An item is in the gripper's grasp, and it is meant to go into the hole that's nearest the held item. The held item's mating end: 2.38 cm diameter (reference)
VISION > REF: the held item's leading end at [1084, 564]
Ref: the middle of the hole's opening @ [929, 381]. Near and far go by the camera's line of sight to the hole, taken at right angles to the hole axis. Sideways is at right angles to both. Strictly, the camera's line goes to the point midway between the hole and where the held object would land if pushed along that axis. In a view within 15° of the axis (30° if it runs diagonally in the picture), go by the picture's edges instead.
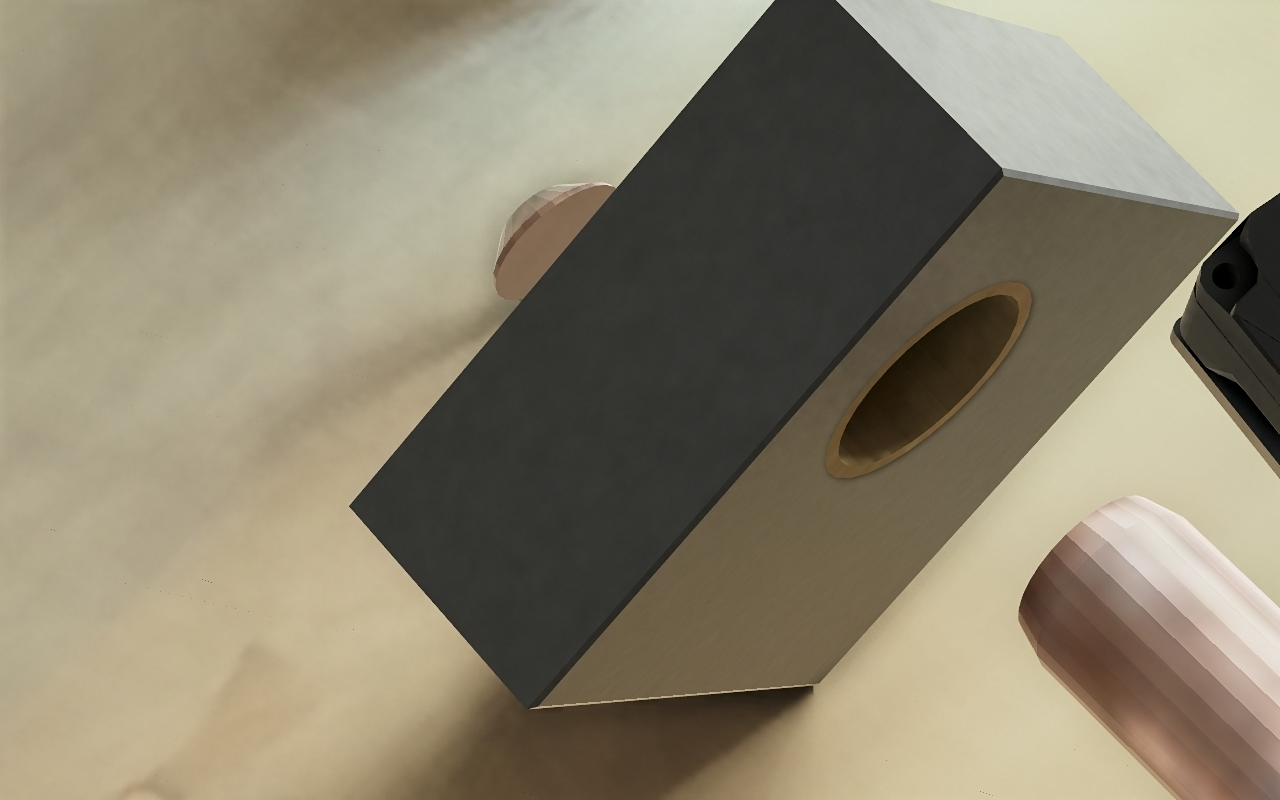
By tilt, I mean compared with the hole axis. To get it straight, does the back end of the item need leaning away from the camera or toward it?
Away from the camera

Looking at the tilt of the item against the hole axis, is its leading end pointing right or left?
Left

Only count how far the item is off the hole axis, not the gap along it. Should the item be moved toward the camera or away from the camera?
toward the camera

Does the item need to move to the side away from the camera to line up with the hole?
No

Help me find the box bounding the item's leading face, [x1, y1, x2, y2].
[1014, 492, 1154, 635]

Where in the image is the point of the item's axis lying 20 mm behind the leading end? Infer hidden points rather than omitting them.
[1204, 678]

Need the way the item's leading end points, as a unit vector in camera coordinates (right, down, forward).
[-0.62, -0.62, 0.49]

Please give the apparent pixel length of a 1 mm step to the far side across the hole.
2.7

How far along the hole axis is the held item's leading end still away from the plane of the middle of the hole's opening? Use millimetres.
23 mm

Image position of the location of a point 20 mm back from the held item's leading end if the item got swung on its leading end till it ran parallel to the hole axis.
[1203, 689]

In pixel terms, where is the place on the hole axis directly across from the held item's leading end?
[1064, 523]

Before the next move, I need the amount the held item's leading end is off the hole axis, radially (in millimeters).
19
